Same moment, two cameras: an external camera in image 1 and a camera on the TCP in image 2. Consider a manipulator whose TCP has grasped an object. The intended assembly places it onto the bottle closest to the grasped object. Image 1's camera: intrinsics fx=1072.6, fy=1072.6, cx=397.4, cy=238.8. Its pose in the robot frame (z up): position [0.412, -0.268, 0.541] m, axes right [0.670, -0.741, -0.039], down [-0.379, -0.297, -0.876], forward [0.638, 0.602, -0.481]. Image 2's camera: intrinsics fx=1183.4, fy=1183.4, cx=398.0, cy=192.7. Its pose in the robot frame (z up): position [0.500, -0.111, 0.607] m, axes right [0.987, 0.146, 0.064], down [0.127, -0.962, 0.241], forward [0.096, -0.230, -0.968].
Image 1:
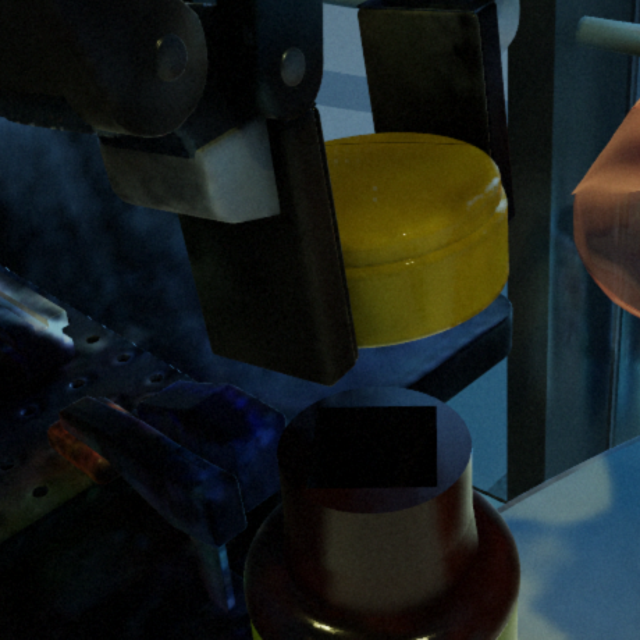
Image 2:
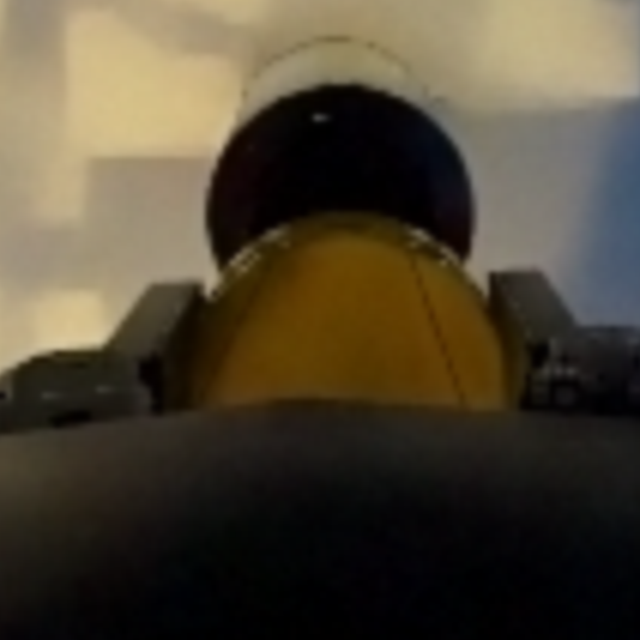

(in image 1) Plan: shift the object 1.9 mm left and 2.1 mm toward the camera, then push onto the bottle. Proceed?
Not yet. That move goes the wrong way. Tilt the object's rear end 4° right and 3° toward the camera, pivoting on its leading end. Shift the object 1.9 mm left and 2.1 mm away from the camera. Then guide it straight on.
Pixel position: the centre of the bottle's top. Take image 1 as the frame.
(374, 445)
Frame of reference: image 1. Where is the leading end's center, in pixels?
(376, 277)
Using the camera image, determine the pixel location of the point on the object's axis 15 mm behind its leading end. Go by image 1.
(364, 186)
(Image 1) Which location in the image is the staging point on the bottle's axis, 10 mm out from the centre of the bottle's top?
(371, 397)
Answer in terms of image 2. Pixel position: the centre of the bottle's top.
(344, 262)
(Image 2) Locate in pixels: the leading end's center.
(345, 357)
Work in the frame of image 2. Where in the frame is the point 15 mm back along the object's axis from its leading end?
(347, 393)
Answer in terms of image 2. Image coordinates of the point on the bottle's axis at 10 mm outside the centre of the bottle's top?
(345, 281)
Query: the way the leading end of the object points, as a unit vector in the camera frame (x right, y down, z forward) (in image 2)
[-0.06, -0.16, 0.99]
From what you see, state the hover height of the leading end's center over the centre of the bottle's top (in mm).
34.0 mm
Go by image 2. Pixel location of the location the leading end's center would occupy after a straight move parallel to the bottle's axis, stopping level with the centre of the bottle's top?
(341, 278)
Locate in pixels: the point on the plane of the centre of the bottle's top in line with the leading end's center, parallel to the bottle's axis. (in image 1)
(386, 452)
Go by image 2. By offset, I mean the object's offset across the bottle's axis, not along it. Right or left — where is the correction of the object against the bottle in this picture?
Right
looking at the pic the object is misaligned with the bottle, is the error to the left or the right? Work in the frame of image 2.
to the left
